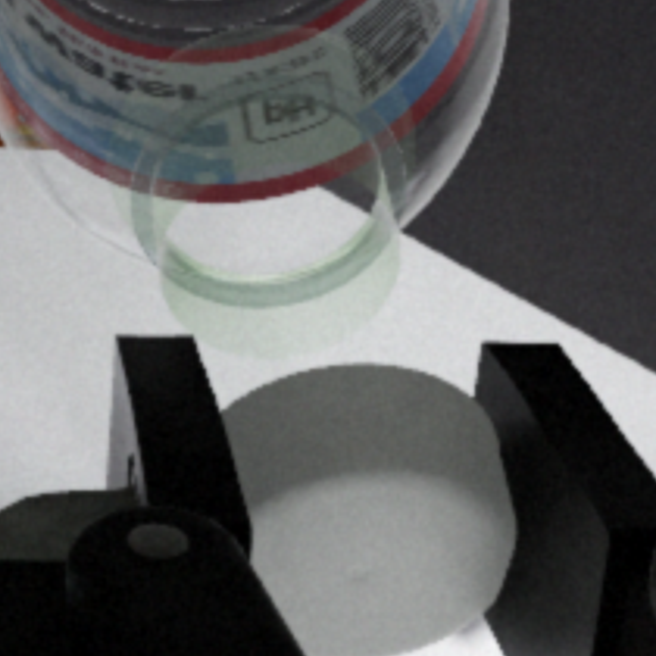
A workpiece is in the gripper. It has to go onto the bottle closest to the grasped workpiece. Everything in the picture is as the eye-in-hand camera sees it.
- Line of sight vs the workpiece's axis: 50 degrees
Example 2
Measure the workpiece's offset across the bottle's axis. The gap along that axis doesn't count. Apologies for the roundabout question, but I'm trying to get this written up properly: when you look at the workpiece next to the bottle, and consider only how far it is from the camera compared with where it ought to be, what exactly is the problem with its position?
It's too far from the camera
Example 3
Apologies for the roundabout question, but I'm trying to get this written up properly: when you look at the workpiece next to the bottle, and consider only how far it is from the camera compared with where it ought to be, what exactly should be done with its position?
Move it closer to the camera
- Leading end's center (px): (339, 474)
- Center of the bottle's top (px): (268, 201)
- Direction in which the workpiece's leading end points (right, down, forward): [-0.04, -0.71, 0.70]
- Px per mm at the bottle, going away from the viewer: 8.0
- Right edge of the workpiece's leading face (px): (498, 448)
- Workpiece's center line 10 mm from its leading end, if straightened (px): (354, 556)
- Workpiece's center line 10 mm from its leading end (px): (356, 564)
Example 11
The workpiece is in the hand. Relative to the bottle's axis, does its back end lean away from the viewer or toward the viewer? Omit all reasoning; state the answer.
Away
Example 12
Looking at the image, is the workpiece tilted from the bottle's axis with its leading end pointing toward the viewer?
Yes
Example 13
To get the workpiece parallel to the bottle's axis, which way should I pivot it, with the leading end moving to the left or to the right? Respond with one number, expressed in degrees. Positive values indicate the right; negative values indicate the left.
0
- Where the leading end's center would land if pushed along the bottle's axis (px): (294, 211)
